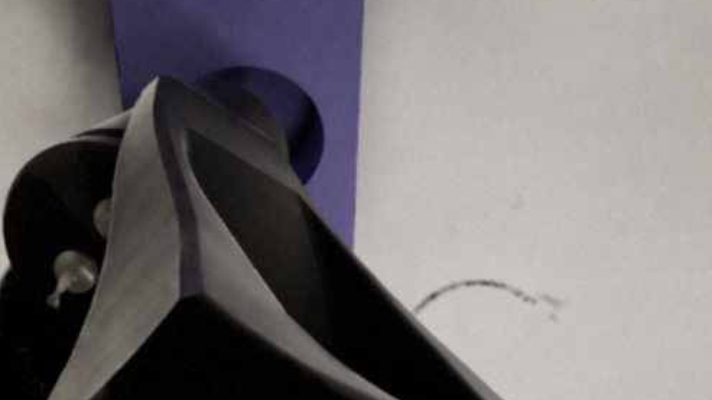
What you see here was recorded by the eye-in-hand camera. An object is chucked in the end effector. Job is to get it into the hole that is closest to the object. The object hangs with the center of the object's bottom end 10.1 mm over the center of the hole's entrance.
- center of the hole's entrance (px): [242, 142]
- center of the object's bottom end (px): [216, 154]
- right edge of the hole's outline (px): [324, 141]
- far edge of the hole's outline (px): [242, 211]
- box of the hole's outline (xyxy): [161, 66, 324, 211]
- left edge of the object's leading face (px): [146, 148]
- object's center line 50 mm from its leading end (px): [90, 249]
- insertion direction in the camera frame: [-0.03, -0.53, 0.85]
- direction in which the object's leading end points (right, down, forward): [0.29, -0.30, 0.91]
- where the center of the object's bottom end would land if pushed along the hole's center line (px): [217, 129]
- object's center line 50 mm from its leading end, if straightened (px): [213, 331]
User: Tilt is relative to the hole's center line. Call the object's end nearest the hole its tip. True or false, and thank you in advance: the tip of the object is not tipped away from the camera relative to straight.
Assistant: False
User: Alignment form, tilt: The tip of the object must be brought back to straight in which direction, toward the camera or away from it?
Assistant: The tip must be brought back 13° toward the camera.
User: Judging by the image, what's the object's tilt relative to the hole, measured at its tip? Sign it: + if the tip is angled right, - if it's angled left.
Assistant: 18°
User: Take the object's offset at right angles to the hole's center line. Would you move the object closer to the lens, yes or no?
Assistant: No
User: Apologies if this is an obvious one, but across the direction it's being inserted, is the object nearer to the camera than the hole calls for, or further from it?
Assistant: nearer
